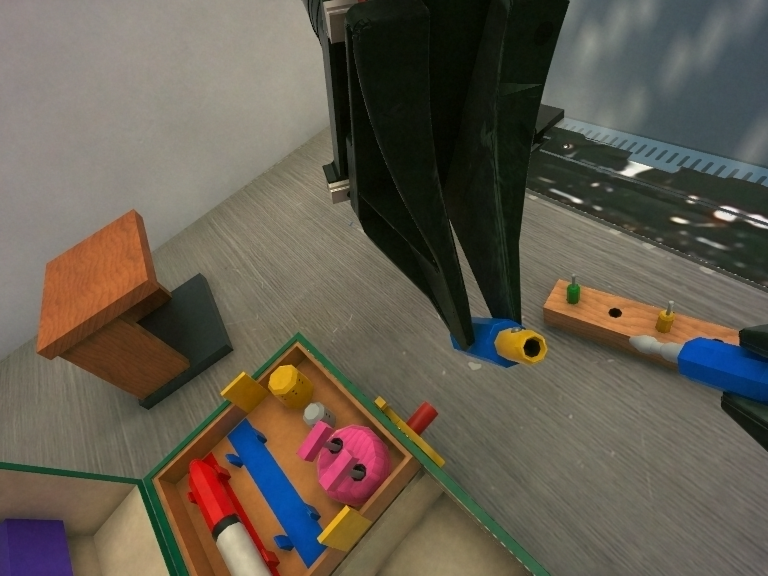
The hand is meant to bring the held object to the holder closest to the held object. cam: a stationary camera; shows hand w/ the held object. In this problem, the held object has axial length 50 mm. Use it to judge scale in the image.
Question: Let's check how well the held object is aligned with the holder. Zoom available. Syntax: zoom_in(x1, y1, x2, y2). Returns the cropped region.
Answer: zoom_in(408, 200, 768, 560)
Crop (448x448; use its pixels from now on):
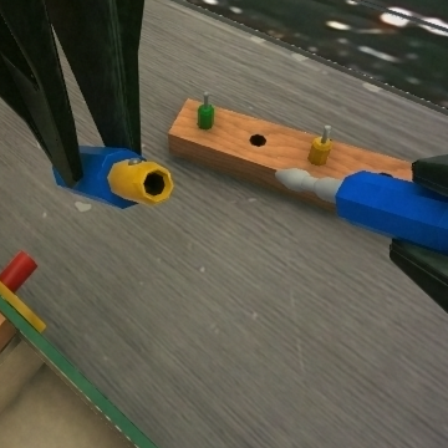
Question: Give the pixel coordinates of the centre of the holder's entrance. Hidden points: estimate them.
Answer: (156, 184)
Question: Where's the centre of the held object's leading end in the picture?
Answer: (277, 174)
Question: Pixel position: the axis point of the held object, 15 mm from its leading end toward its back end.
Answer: (345, 194)
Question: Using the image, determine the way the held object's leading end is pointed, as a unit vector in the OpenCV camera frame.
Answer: [-0.22, -0.11, 0.97]
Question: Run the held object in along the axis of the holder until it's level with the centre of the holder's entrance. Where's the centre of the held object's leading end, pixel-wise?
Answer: (180, 162)
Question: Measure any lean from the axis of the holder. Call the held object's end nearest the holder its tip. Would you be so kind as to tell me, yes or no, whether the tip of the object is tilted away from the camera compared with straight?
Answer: No
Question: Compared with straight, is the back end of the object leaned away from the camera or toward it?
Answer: Away from the camera
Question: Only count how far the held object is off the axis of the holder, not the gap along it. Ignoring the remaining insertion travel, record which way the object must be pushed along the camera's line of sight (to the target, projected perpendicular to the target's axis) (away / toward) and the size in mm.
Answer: Toward, 6 mm
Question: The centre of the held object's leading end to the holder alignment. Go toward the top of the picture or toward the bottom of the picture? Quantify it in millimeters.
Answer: down, 7 mm
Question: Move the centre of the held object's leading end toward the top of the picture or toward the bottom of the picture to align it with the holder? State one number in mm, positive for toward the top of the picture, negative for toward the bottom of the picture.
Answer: -7
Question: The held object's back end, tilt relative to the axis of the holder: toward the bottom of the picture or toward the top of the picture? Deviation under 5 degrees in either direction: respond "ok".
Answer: down
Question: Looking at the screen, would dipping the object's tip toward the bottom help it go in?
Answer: Yes
